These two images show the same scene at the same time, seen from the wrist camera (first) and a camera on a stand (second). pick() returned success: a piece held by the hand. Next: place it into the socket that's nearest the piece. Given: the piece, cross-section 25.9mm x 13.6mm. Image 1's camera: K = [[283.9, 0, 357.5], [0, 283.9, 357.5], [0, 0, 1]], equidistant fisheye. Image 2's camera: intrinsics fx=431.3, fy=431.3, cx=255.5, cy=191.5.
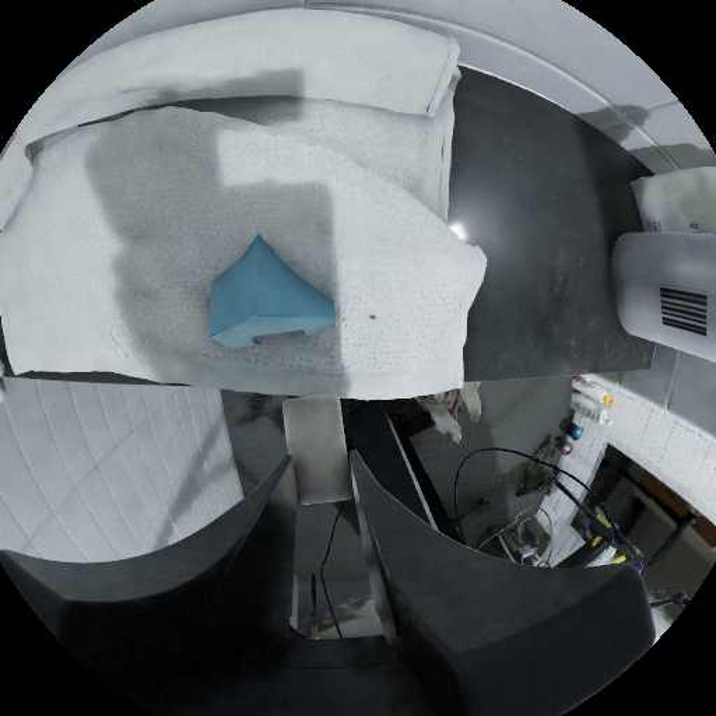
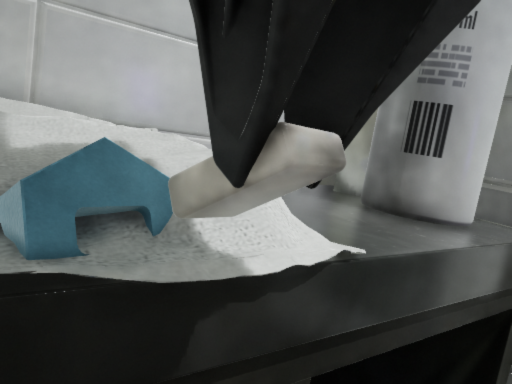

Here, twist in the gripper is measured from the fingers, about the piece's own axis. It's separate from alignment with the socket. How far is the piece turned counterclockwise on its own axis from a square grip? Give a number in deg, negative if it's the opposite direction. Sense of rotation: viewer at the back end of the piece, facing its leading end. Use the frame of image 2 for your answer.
0

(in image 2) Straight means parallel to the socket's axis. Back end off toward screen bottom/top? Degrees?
Toward screen top, 2°

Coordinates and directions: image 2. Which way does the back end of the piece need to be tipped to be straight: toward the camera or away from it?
The back end needs to be tipped toward the camera.

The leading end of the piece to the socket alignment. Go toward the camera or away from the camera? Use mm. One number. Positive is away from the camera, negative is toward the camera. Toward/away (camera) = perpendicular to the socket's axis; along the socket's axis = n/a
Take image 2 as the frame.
-13.8

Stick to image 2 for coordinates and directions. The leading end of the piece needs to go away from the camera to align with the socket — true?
no
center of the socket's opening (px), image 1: (278, 337)
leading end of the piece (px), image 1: (310, 397)
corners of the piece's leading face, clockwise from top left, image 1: (281, 399), (337, 392), (337, 395), (287, 401)
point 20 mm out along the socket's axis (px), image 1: (281, 378)
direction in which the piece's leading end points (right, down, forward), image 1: [-0.15, -0.96, 0.22]
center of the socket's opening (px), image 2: (116, 228)
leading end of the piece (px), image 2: (199, 198)
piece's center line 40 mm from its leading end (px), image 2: (294, 155)
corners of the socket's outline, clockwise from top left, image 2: (73, 207), (149, 205), (154, 247), (78, 255)
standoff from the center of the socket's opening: 30.4 mm
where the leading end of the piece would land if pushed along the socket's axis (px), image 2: (149, 218)
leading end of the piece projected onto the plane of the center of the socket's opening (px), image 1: (304, 332)

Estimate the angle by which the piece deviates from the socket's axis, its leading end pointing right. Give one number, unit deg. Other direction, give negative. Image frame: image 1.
0
